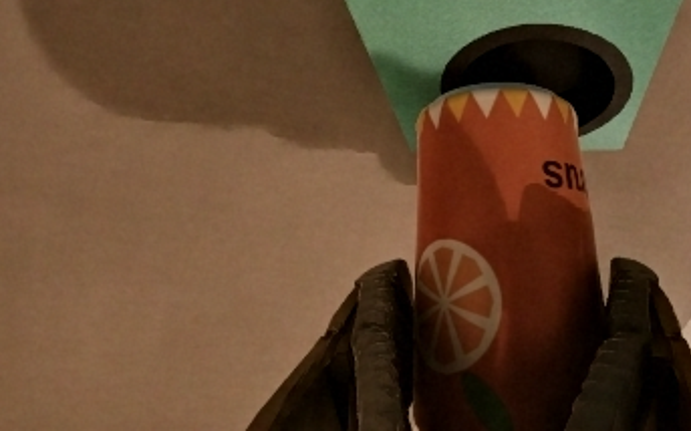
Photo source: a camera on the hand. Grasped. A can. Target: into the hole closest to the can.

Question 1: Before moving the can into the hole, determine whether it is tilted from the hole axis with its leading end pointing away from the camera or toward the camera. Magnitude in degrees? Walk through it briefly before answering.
If it were straight, the can would be seen about 54° from end-on
It's seen about 68° from end-on
Its tail end leans 68 - 54 = 14° away from the camera, so its leading end points toward the camera
=> Toward, 14°

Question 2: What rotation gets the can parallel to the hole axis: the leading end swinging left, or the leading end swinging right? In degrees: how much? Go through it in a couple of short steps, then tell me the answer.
Leading end at (496, 108)
50 mm back along its center line: (503, 227)
If it were straight, that would be at (492, 220)
The difference has a component of 9.5 px right
At about 2.67 px/mm, that's 9.5 / 2.67 = 3.6 mm
Its tail end leans asin(3.6 / 50) = 4° that way, so its leading end points left
=> Right, 4°

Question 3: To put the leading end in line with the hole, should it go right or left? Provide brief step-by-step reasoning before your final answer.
Leading end at (496, 108), hole at (536, 95)
Gap along the axis ≈ 7.0 mm
Pushed straight in, it lands at (496, 95)
Its miss has a component of 39.8 px left
Scale that way ≈ 2.25 px/mm
Offset = 39.8 / 2.25 = 17.7 mm
=> Right

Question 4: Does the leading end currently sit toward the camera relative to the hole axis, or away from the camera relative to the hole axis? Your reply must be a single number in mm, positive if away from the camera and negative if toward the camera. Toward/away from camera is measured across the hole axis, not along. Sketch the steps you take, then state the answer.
Leading end at (496, 108), hole at (536, 95)
Gap along the axis ≈ 7.0 mm
Pushed straight in, it lands at (496, 95)
Its miss has a component of 0.2 px away from the camera
Scale that way ≈ 1.38 px/mm
Offset = 0.2 / 1.38 = 0.1 mm
=> 0.1

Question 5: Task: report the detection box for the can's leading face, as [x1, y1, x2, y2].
[430, 79, 560, 130]
